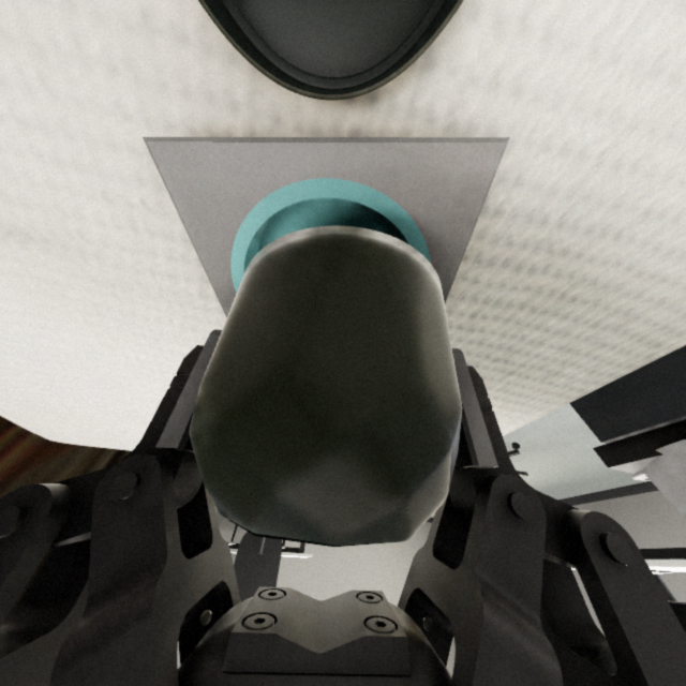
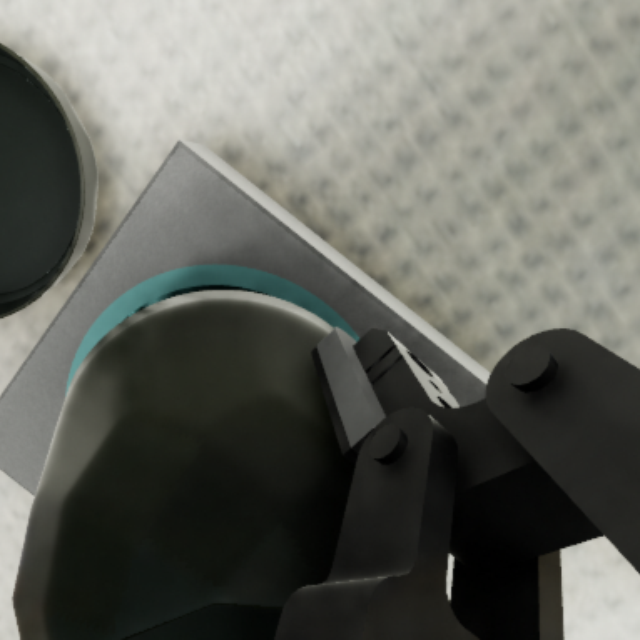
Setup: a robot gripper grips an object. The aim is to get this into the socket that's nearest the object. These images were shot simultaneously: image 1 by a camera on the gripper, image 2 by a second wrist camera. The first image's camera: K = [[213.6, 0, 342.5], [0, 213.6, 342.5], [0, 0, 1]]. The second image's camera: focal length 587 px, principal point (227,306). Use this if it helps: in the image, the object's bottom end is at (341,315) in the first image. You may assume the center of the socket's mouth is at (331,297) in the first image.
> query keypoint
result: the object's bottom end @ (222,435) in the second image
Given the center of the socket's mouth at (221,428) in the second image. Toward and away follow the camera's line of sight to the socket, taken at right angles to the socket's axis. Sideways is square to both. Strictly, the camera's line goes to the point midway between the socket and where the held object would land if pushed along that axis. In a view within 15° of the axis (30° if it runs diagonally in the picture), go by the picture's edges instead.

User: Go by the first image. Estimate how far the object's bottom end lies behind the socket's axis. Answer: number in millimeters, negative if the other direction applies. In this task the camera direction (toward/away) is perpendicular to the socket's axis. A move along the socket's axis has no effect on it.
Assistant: -1.2
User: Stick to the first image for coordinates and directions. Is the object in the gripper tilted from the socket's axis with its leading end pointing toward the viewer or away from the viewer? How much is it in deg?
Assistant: 16 deg toward
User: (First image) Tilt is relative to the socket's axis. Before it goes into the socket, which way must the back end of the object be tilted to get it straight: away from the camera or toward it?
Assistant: The back end must be tilted 16° toward the camera.
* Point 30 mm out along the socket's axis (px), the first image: (324,342)
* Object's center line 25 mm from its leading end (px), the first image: (336,371)
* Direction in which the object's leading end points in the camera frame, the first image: [0.07, -0.86, 0.50]
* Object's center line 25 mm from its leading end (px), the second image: (226,510)
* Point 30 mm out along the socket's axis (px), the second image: (197,486)
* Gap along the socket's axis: 13.9 mm
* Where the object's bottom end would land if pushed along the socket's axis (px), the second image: (231,412)
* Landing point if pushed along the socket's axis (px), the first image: (342,297)
